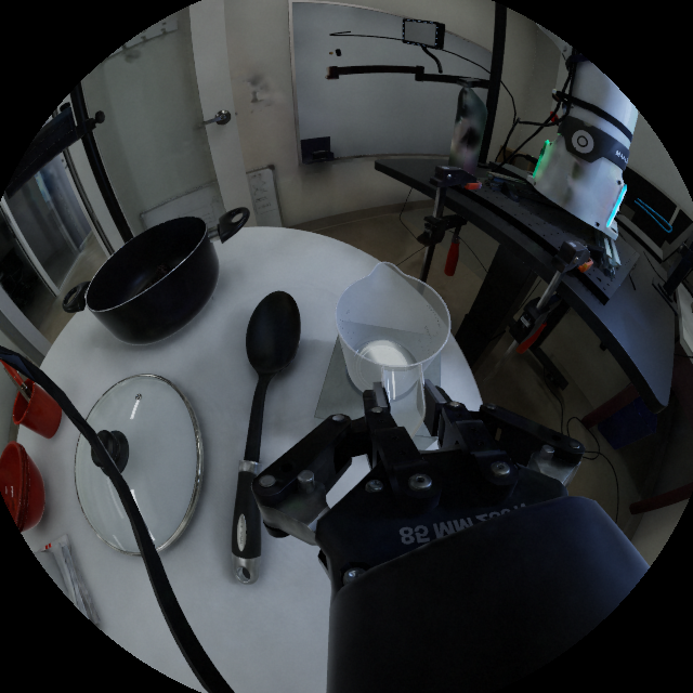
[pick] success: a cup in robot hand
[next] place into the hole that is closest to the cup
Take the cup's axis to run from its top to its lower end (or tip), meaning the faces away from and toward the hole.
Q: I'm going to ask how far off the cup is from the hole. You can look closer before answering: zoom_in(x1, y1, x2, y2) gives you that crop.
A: zoom_in(280, 260, 470, 450)
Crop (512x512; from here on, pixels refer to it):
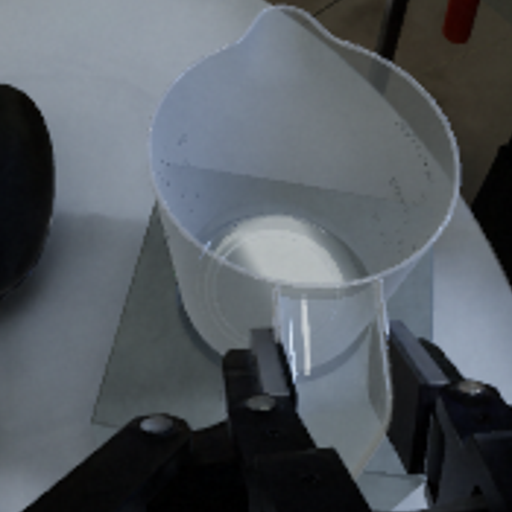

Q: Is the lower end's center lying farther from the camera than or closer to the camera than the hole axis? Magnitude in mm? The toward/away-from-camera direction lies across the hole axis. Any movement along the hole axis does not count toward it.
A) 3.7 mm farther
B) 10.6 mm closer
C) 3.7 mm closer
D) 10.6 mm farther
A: C

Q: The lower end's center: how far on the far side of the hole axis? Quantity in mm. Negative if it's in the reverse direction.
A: -3.7

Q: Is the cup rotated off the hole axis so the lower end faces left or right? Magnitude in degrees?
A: 0°

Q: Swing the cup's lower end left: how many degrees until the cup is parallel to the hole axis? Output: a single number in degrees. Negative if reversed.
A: 0

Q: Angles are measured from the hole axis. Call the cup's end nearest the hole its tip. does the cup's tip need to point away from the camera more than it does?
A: no

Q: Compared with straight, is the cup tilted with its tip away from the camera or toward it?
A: It's tilted with its tip away from the camera.
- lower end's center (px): (276, 289)
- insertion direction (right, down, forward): [0.01, 0.58, 0.81]
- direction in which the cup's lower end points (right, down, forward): [0.03, 0.51, 0.86]
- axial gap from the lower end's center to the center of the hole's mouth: 8.4 mm
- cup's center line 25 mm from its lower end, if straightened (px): (284, 250)
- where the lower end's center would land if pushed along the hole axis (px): (273, 301)
